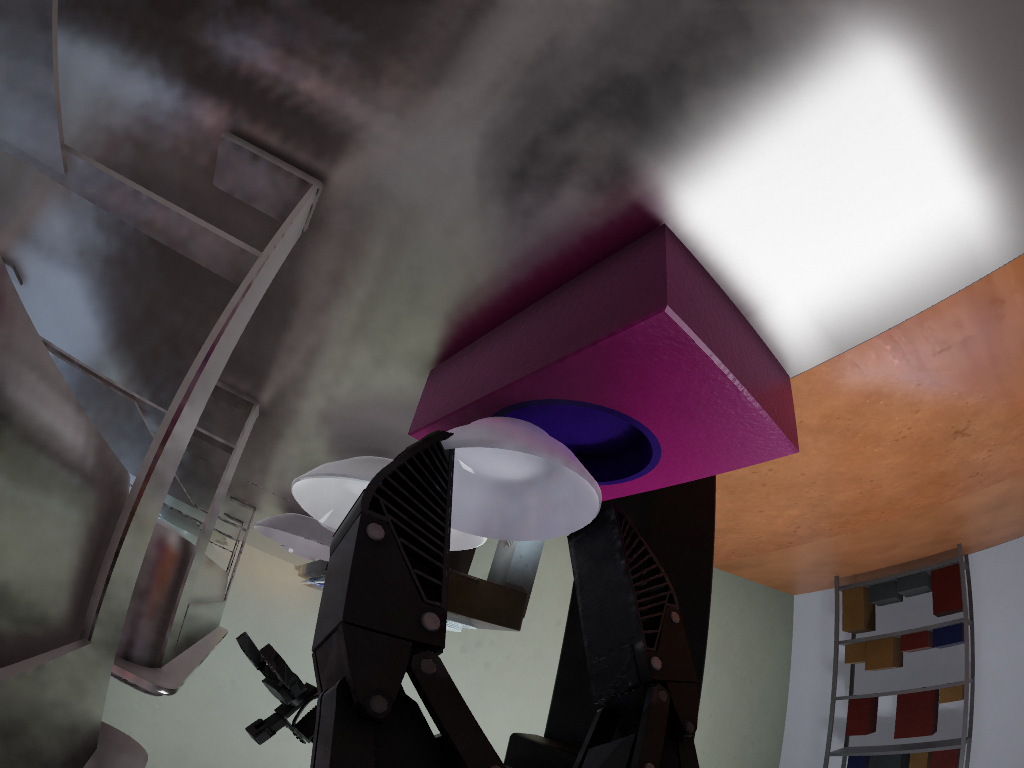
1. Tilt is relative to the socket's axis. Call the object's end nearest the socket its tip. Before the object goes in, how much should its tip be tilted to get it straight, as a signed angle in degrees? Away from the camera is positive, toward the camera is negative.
-7°

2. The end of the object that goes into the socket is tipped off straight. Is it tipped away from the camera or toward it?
away

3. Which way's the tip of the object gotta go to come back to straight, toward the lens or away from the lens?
Toward

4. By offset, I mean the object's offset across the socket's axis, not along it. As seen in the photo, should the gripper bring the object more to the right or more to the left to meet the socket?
It should bring it more to the right.

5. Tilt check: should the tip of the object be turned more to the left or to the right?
right

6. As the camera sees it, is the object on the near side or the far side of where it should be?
the near side

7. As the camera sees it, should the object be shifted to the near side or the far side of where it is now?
the far side

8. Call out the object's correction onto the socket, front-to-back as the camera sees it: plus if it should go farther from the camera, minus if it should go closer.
+6.8 mm
